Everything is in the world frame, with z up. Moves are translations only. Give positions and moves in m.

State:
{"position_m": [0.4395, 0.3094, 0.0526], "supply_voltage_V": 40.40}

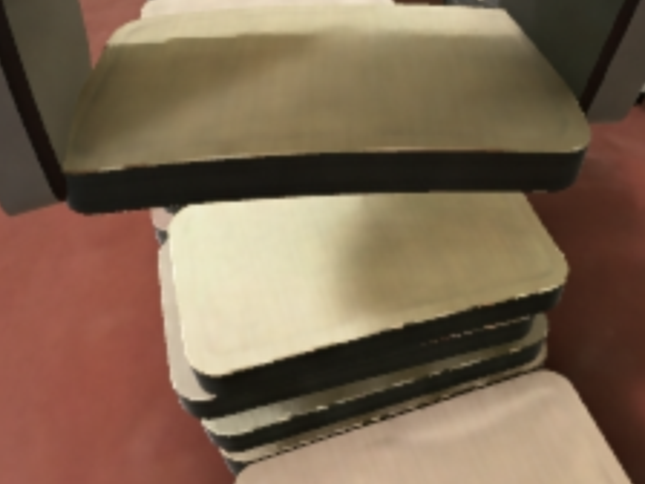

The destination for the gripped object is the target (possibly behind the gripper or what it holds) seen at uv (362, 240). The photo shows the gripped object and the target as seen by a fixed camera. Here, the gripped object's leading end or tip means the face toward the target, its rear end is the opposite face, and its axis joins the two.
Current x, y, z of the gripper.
[0.4395, 0.3094, 0.0526]
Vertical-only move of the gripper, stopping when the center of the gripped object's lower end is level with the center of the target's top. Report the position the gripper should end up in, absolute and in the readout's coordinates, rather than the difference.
[0.4395, 0.3094, 0.0309]
